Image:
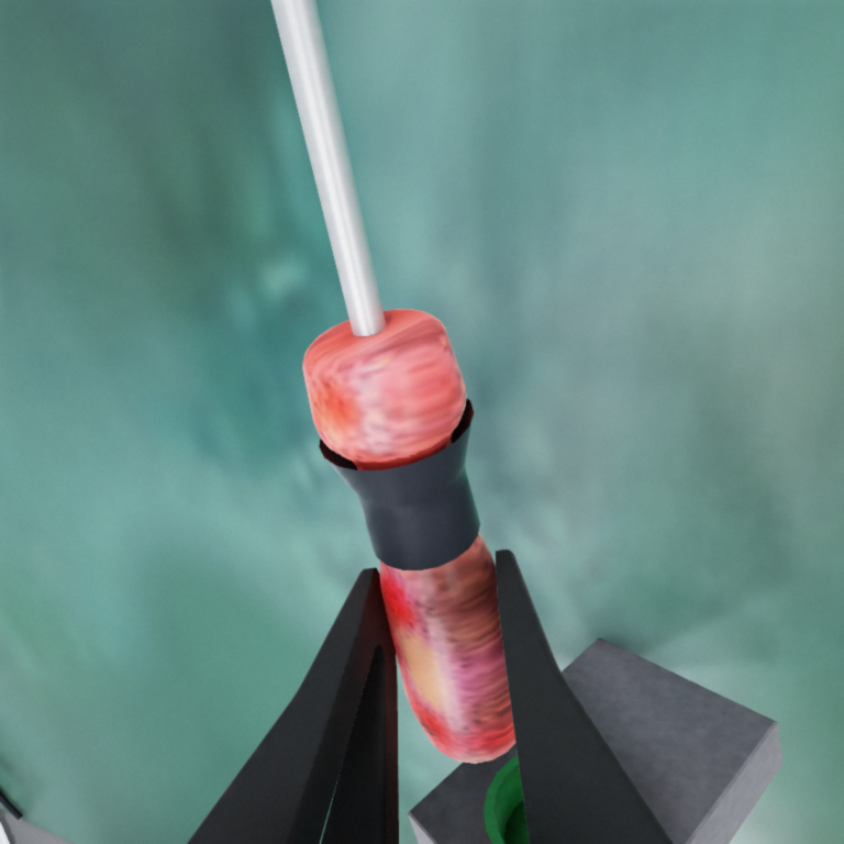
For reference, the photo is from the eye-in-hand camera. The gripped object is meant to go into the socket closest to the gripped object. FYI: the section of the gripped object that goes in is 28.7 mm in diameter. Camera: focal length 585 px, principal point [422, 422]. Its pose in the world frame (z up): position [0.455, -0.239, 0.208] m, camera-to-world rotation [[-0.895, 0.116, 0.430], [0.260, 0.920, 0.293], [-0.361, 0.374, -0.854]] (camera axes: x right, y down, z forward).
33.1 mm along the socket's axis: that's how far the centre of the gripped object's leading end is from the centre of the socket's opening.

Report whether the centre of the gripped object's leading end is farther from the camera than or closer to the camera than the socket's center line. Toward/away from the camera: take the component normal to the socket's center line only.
farther
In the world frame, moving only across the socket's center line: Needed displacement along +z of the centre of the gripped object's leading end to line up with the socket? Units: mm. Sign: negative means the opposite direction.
-3.6
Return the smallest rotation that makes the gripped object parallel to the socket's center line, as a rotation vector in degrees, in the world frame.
[10, 0, 7]
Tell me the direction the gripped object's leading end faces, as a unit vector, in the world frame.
[0.12, 0.98, -0.18]
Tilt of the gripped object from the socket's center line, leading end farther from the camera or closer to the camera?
farther
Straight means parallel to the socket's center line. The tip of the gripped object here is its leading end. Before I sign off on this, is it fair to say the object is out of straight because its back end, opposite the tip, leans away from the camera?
No
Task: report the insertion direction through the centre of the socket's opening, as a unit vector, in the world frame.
[0.00, 1.00, 0.00]
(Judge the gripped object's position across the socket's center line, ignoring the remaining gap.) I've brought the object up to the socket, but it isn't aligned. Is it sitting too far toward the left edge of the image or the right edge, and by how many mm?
The left edge, 12.4 mm
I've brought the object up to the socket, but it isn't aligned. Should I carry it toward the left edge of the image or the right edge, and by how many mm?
The right edge, 12.4 mm
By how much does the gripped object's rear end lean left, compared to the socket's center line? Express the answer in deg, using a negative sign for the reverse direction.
-1.4
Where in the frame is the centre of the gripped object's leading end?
[476, 715]
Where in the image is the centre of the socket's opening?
[551, 805]
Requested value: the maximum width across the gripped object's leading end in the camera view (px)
101 px
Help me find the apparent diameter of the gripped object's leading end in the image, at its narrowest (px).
93 px
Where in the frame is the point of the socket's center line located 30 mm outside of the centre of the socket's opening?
[528, 718]
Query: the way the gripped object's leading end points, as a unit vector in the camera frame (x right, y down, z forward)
[0.21, 0.85, 0.49]
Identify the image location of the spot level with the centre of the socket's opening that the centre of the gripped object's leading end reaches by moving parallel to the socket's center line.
[505, 810]
